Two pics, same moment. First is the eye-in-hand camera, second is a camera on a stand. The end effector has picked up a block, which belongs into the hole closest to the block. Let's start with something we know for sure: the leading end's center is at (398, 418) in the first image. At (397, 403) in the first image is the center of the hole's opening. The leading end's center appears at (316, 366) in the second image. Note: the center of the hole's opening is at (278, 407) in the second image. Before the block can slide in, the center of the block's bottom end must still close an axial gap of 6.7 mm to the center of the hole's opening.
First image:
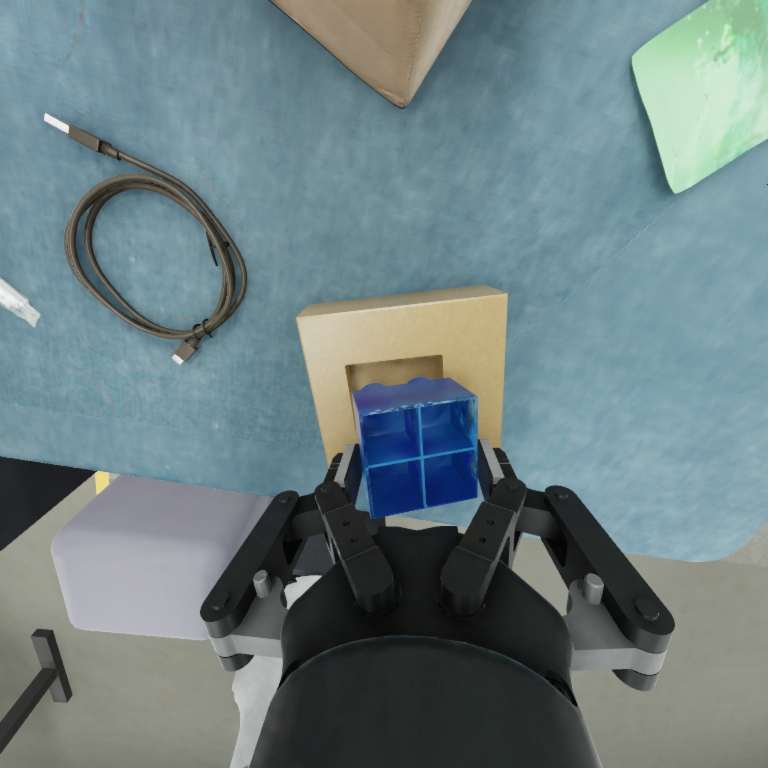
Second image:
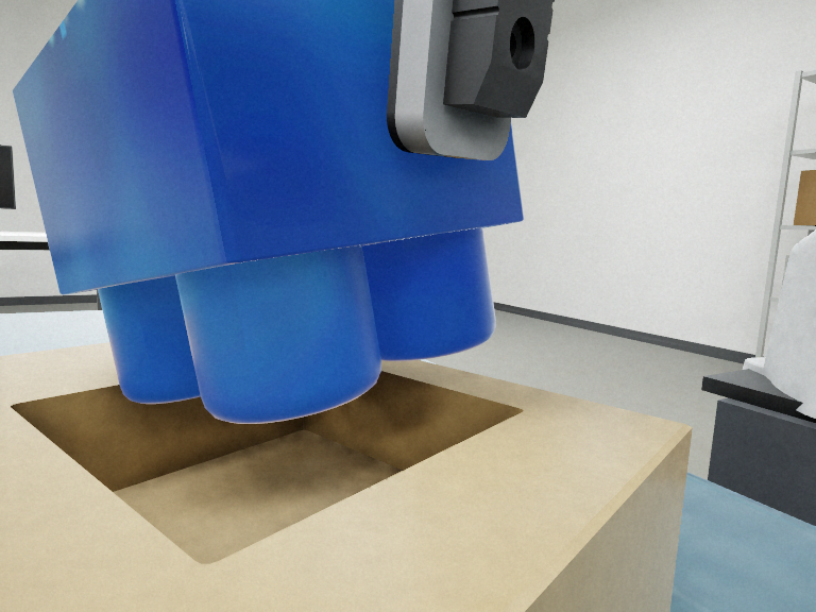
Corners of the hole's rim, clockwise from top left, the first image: (344, 365), (442, 354), (445, 437), (358, 447)
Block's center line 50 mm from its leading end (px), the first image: (418, 451)
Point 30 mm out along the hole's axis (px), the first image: (401, 425)
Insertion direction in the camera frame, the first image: [-0.03, -0.40, 0.92]
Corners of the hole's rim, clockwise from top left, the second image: (7, 405), (305, 350), (526, 410), (203, 568)
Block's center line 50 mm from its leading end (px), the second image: (268, 104)
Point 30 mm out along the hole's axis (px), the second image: (280, 246)
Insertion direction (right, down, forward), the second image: [-0.04, 0.99, 0.14]
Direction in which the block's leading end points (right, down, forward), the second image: [0.16, 0.98, 0.11]
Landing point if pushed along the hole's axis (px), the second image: (315, 399)
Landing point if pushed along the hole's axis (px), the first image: (397, 413)
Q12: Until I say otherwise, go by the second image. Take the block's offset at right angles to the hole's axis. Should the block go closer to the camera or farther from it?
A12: Closer
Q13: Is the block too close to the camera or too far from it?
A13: Too far
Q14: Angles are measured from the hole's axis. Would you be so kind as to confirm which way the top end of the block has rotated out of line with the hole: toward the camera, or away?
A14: Away
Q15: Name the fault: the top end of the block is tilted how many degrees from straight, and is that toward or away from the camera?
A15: 3.8 degrees away from the camera
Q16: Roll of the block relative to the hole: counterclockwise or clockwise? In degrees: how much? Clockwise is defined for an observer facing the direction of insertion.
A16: Clockwise, 1.9 degrees
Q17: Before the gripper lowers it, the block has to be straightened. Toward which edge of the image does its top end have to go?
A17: Right
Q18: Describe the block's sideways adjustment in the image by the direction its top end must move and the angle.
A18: Right, 10.9°
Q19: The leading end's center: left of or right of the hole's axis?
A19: Right
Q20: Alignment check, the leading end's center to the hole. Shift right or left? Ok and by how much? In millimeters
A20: Left, 6.9 mm
